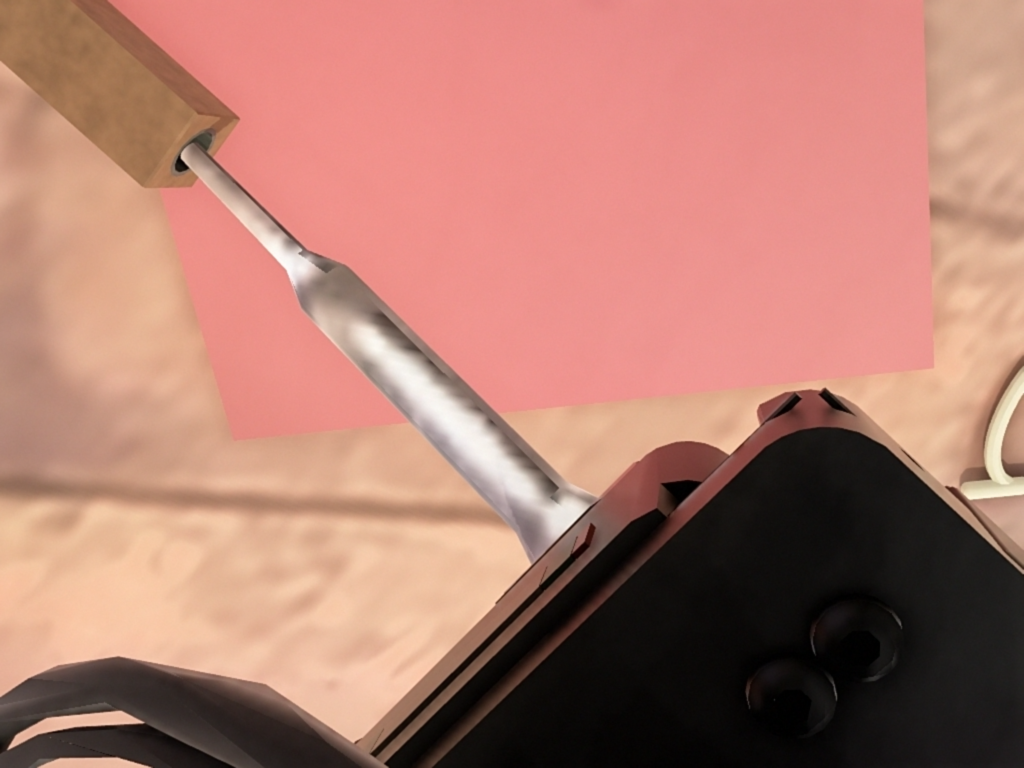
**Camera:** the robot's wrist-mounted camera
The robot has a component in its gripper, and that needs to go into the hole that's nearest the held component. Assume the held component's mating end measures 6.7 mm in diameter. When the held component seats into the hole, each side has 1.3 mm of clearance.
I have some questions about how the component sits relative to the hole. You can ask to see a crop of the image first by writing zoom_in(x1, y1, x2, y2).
zoom_in(160, 50, 360, 250)
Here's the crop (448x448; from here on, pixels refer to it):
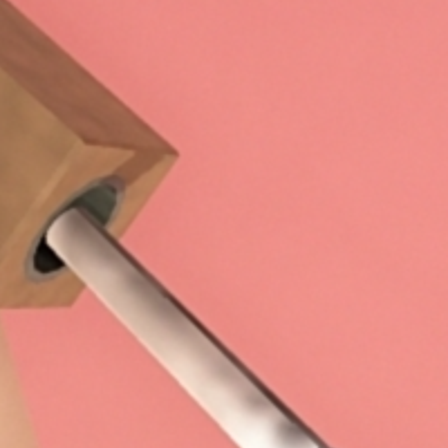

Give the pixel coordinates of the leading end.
(67, 226)

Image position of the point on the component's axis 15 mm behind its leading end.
(194, 356)

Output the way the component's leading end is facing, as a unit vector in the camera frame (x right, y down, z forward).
[-0.70, -0.70, 0.13]

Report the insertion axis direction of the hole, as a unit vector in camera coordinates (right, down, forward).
[-0.75, -0.66, 0.01]

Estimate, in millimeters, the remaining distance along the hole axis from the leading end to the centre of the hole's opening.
0.4 mm

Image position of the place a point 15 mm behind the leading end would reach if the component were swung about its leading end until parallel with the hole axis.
(209, 353)

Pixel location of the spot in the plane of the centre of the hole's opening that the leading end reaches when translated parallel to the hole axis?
(63, 223)

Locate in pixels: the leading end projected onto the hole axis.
(79, 232)

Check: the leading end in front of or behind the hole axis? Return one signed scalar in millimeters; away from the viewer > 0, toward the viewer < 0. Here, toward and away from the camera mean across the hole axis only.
-2.6

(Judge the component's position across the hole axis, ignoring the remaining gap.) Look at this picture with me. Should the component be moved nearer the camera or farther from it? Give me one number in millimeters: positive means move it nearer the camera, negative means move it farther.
-2.6 mm

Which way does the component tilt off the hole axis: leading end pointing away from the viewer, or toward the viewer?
Away

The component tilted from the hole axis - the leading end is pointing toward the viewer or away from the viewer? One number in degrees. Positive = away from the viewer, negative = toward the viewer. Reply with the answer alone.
7

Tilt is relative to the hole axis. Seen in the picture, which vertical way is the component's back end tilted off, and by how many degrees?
Down, 4°
